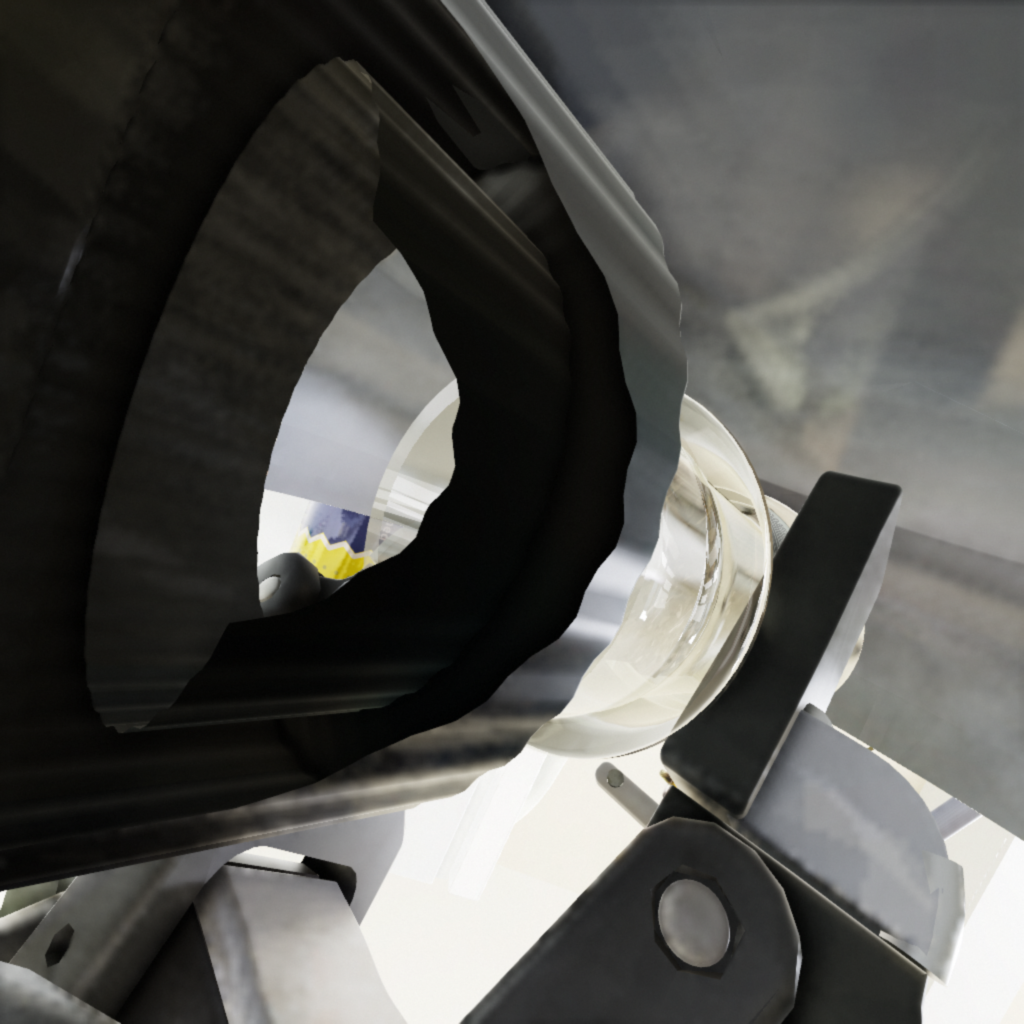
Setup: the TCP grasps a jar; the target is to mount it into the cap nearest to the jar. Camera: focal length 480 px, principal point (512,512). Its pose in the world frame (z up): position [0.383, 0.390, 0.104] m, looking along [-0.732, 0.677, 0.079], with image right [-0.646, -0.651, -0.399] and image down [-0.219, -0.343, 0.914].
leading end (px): (475,522)
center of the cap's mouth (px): (386,457)
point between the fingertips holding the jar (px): (700,478)
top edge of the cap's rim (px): (470,204)
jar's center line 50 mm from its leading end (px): (680,590)
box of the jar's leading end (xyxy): [363, 348, 654, 726]
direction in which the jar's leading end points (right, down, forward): [-0.62, -0.24, -0.75]
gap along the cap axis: 10.5 mm
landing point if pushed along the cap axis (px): (373,492)
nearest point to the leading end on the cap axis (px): (486,493)
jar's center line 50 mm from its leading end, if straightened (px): (688,584)
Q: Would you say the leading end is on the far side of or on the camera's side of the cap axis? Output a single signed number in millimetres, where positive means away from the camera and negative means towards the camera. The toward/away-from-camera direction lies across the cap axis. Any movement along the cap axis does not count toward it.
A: 0.1
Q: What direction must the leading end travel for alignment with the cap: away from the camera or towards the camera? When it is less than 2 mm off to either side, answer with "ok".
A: ok
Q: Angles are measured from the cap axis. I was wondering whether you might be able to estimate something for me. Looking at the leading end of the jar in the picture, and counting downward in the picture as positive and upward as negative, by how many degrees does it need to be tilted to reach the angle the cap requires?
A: +2°
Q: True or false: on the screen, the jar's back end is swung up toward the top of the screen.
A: False
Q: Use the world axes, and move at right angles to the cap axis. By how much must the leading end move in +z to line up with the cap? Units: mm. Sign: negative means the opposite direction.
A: -2.7
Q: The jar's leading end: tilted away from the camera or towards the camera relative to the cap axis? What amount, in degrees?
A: towards, 1°
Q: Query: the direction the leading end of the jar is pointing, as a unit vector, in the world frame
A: [1.00, -0.02, -0.03]
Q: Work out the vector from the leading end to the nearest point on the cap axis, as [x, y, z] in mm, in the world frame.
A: [0.0, 0.2, -2.7]
